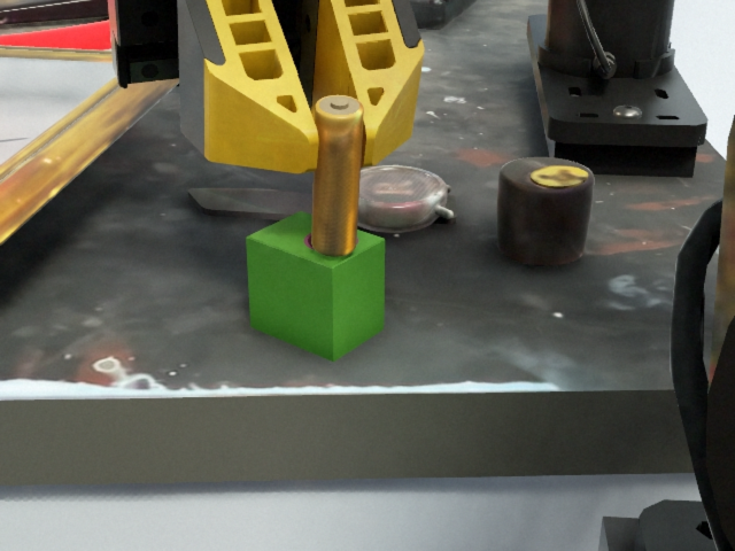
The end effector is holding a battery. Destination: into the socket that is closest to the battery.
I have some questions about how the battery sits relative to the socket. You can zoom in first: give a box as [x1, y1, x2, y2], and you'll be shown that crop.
[210, 90, 480, 360]
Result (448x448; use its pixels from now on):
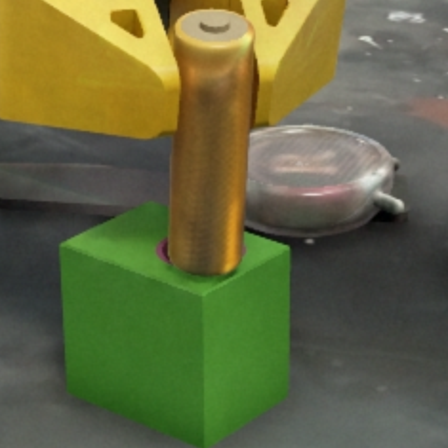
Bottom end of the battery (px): (205, 257)
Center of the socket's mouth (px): (200, 249)
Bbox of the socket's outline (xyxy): [161, 233, 240, 266]
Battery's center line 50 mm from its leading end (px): (214, 21)
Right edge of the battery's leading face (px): (242, 257)
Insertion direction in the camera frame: [0.00, 0.89, 0.45]
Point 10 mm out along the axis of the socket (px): (200, 202)
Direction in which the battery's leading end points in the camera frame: [-0.05, 0.80, 0.60]
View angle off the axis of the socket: 65°
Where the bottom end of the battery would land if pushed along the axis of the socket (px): (205, 266)

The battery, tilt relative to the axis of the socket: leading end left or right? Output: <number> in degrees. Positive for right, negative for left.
-2

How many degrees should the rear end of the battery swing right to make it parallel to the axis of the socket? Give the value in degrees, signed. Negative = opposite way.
-2

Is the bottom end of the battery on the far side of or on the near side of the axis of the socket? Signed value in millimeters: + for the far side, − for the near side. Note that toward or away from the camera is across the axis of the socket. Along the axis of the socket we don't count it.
-7.7

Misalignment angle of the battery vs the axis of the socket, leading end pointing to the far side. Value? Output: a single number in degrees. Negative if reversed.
10
